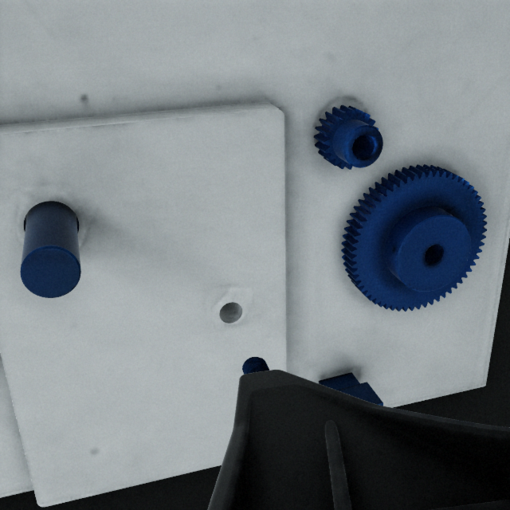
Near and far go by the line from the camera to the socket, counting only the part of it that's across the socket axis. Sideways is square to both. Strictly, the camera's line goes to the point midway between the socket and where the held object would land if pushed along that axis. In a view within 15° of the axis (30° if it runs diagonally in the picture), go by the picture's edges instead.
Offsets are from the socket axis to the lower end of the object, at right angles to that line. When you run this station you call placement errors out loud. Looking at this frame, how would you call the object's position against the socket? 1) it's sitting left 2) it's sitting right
1
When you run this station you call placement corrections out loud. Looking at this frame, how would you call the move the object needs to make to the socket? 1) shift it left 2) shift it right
2
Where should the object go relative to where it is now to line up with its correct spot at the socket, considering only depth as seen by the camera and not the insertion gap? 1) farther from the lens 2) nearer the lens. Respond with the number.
1
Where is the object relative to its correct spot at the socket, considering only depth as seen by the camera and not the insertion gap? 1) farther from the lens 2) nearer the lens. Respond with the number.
2
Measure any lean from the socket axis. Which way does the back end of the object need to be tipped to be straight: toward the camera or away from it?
The back end needs to be tipped away from the camera.
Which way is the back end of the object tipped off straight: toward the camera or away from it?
The back end is tipped toward the camera.
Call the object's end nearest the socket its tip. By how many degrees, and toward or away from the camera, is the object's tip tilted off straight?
9 degrees, away from the camera.
